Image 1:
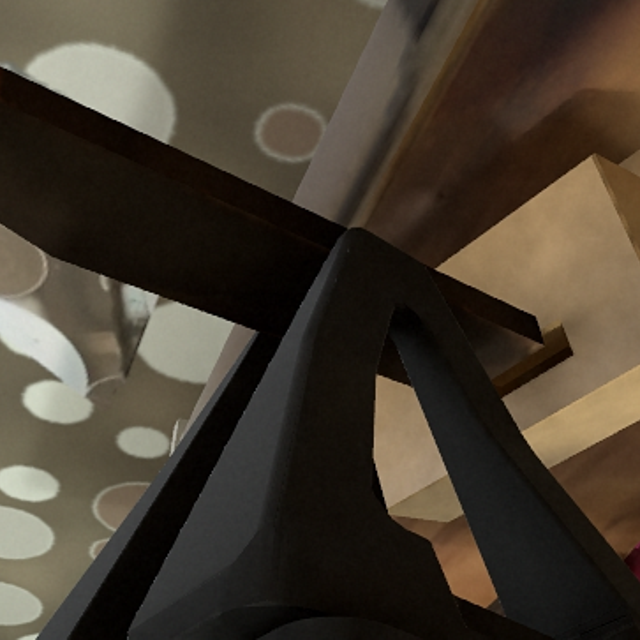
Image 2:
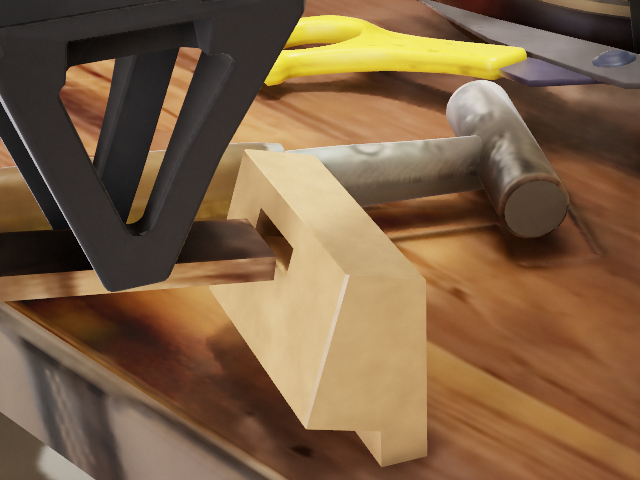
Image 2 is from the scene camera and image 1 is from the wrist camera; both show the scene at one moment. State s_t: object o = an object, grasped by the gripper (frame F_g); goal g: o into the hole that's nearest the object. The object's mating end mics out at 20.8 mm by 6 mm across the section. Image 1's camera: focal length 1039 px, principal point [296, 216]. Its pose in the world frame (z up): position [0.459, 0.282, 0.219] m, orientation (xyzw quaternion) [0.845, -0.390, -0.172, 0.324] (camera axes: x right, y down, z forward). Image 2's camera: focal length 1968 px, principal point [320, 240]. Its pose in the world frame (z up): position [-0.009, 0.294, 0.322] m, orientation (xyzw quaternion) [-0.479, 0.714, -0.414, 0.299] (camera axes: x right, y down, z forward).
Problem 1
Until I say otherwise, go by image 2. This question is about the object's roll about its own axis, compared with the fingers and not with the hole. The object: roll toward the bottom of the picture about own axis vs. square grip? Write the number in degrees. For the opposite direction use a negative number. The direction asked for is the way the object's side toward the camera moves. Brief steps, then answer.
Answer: Across its leading end, its midline runs from [259, 260] to [262, 236]
Square in the fingers, that would run from [259, 260] to [262, 237]
So it's rolled about 1° toward the top of the picture
Final answer: -1

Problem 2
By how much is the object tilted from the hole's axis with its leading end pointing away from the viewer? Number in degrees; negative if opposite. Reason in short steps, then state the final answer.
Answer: If it were straight, the object would be seen about 66° from end-on
It's seen about 68° from end-on
Its tail end leans 68 - 66 = 2° away from the viewer, so its leading end points toward the viewer
Final answer: -2

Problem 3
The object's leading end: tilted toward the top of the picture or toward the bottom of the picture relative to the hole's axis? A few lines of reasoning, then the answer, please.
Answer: Leading end at [261, 248]
50 mm back along its center line: [50, 262]
If it were straight, that would be at [53, 233]
The difference has a component of 29.0 px toward the bottom of the picture
At about 4.54 px/mm, that's 29.0 / 4.54 = 6.4 mm
Its tail end leans asin(6.4 / 50) = 7° that way, so its leading end points toward the top of the picture
Final answer: Up
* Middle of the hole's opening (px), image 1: [517, 366]
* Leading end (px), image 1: [496, 361]
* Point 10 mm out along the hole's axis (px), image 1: [480, 356]
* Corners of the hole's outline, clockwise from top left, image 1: [465, 377], [559, 317], [574, 354], [476, 413]
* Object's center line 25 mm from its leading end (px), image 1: [390, 317]
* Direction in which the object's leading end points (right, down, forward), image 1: [0.78, 0.35, 0.52]
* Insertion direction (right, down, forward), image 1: [0.75, 0.26, 0.61]
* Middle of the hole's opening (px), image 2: [273, 241]
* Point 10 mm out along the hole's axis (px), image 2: [233, 238]
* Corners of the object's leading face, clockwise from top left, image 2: [246, 218], [279, 256], [276, 280], [244, 241]
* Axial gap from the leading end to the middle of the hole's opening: 3.3 mm
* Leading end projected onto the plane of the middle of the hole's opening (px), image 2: [274, 249]
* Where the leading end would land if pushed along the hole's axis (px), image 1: [507, 364]

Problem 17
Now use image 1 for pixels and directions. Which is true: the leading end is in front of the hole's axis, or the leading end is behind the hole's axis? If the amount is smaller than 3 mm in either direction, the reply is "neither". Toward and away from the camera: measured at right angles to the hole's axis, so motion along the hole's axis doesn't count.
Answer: neither

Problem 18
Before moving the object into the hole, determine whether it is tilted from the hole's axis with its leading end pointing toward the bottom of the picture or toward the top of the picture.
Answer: Down

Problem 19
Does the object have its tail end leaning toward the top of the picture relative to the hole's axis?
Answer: Yes
